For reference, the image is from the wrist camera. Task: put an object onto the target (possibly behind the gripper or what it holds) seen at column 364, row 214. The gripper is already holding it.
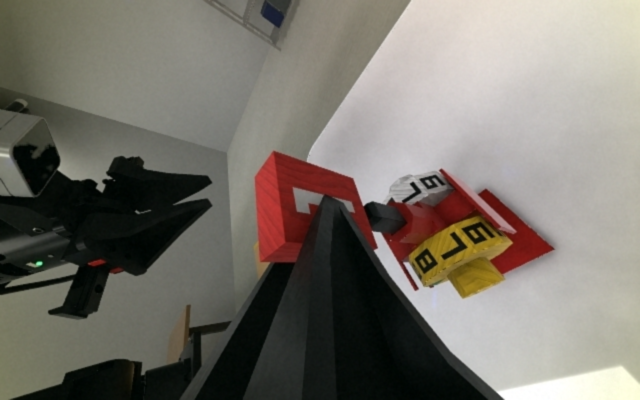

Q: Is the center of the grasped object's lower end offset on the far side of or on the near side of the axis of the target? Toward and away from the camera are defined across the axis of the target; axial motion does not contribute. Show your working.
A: Leading end at (351, 218), target at (364, 214)
Gap along the axis ≈ 7.2 mm
Pushed straight on, it lands at (360, 220)
Its miss has a component of 2.5 px to the far side
Scale that way ≈ 1.42 px/mm
Offset = 2.5 / 1.42 = 1.8 mm
So: Far side
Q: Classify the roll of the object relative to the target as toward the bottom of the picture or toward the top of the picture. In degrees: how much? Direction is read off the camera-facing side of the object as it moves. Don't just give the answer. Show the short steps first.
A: Across its leading end, its midline runs from (341, 187) to (363, 255)
Matched to the target, that would run from (339, 189) to (366, 254)
So it's rolled about 6° toward the bottom of the picture
So: 6° down
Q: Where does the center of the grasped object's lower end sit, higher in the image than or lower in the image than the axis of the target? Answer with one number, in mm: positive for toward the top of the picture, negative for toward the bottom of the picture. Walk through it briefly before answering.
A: Leading end at (351, 218), target at (364, 214)
Gap along the axis ≈ 7.2 mm
Pushed straight on, it lands at (360, 220)
Its miss has a component of 6.2 px toward the bottom of the picture
Scale that way ≈ 1.85 px/mm
Offset = 6.2 / 1.85 = 3.4 mm
So: -3.4
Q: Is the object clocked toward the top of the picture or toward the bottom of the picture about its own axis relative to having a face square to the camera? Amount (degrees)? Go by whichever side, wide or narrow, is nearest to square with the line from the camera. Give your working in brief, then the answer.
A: Across its leading end, its midline runs from (341, 187) to (363, 255)
Square to the camera, that would run from (357, 181) to (345, 256)
So it's rolled about 35° toward the top of the picture
So: 35° up
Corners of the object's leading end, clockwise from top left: (331, 196), (353, 178), (378, 248), (349, 262)
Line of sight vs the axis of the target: 41°
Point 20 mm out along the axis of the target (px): (337, 209)
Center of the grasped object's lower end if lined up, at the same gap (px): (355, 212)
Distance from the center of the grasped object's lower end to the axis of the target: 3.8 mm
